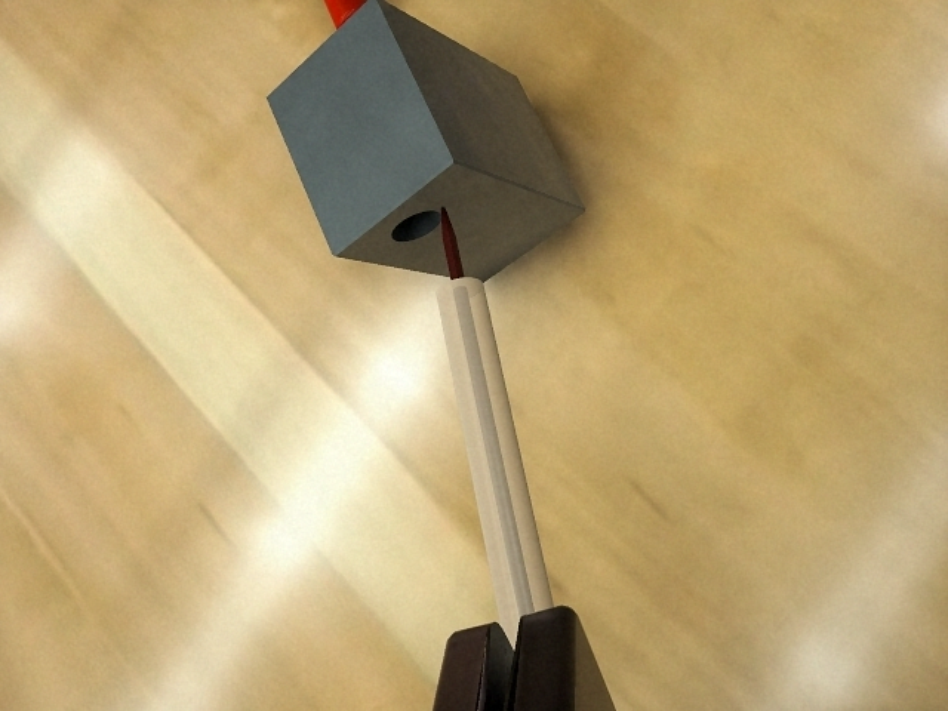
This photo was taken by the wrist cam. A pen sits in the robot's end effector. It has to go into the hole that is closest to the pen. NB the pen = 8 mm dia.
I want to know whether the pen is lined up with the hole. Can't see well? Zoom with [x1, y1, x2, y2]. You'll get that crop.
[360, 80, 590, 310]
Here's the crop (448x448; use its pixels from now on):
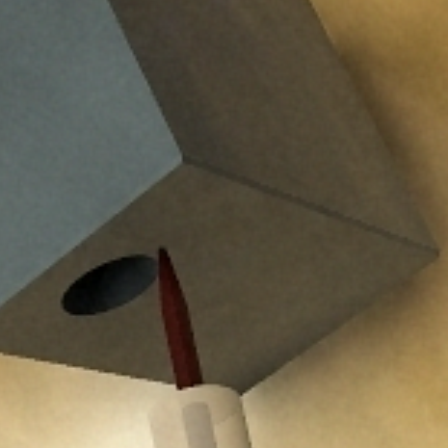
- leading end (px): [162, 249]
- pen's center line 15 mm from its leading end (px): [192, 398]
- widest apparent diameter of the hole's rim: 106 px
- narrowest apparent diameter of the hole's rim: 45 px
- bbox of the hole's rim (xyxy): [61, 255, 160, 315]
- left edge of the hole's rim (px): [62, 308]
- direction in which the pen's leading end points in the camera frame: [-0.19, -0.90, 0.39]
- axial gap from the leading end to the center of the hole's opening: 1.3 mm
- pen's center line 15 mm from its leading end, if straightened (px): [230, 394]
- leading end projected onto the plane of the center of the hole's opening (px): [156, 237]
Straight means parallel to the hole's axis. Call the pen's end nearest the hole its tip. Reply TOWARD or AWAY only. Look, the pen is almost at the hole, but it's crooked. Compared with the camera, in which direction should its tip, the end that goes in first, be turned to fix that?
TOWARD
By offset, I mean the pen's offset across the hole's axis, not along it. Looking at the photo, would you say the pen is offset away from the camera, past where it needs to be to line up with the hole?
No
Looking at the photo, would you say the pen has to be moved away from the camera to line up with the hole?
Yes
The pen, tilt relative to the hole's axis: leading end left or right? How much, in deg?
right, 12 deg
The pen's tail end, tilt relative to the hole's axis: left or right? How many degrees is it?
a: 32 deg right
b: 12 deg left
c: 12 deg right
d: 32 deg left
b
